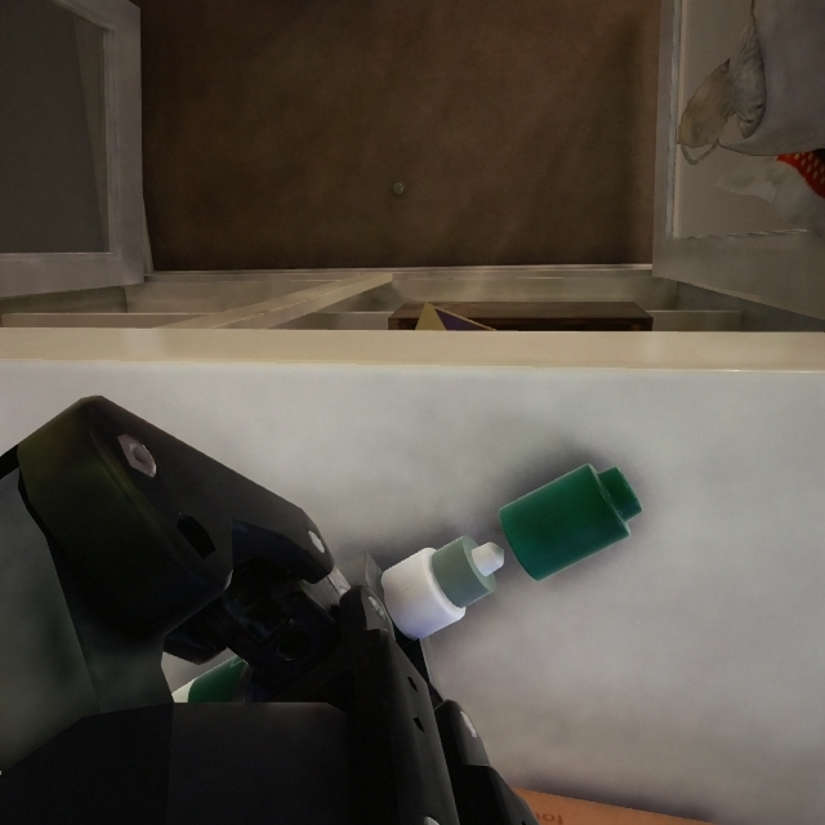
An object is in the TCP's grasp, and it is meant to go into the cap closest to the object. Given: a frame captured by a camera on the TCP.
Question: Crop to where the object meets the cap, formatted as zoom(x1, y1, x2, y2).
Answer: zoom(360, 440, 600, 680)
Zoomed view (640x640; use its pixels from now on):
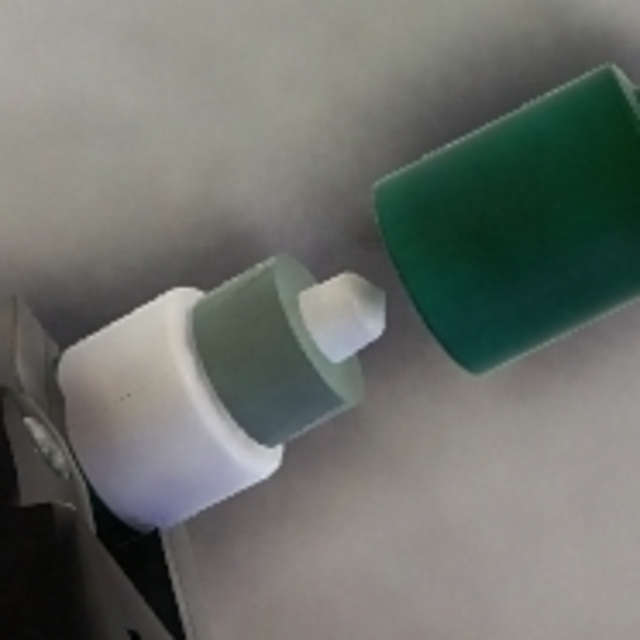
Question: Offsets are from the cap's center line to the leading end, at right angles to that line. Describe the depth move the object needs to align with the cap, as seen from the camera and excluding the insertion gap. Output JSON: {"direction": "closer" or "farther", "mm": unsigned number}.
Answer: {"direction": "farther", "mm": 2.3}
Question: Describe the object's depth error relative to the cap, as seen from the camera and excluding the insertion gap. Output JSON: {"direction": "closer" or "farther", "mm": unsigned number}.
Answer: {"direction": "closer", "mm": 2.3}
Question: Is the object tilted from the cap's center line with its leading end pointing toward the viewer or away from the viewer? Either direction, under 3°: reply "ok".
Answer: ok
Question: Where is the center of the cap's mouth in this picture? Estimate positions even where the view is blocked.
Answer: (427, 278)
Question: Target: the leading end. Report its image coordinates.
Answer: (385, 292)
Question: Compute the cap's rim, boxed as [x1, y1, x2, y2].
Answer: [375, 190, 478, 370]
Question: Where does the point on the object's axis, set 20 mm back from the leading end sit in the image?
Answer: (194, 394)
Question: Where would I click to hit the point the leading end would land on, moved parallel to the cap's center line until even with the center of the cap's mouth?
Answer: (418, 275)
